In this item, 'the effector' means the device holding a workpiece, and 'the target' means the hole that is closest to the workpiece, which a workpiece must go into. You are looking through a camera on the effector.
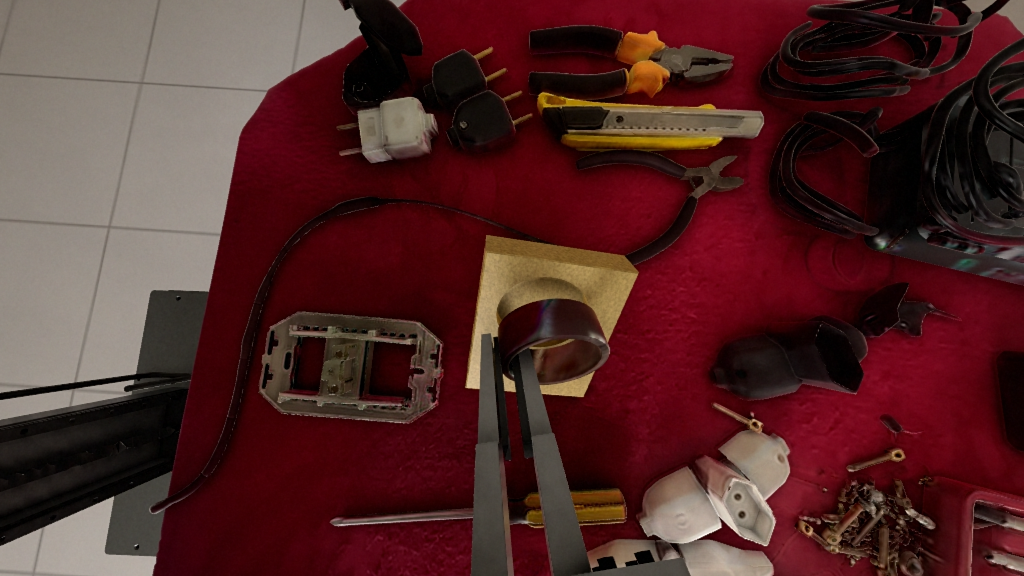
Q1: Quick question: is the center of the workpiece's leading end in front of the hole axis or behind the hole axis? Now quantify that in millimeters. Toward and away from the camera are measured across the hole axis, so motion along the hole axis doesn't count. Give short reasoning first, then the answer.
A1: Leading end at (547, 328), hole at (542, 314)
Gap along the axis ≈ 16.7 mm
Pushed straight in, it lands at (542, 307)
Its miss has a component of 7.6 px toward the viewer
Scale that way ≈ 1.63 px/mm
Offset = 7.6 / 1.63 = 4.7 mm
Answer: In front, 4.7 mm
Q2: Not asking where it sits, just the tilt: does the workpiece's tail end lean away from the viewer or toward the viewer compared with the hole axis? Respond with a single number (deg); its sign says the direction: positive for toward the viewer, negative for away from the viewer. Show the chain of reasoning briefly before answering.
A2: If it were straight, the workpiece would be seen about 40° from end-on
It's seen about 57° from end-on
Its tail end leans 57 - 40 = 17° away from the viewer, so its leading end points toward the viewer
Answer: -17
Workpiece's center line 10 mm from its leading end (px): (552, 348)
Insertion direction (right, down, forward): [-0.06, -0.52, 0.85]
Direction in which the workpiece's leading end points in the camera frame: [-0.12, -0.74, 0.66]
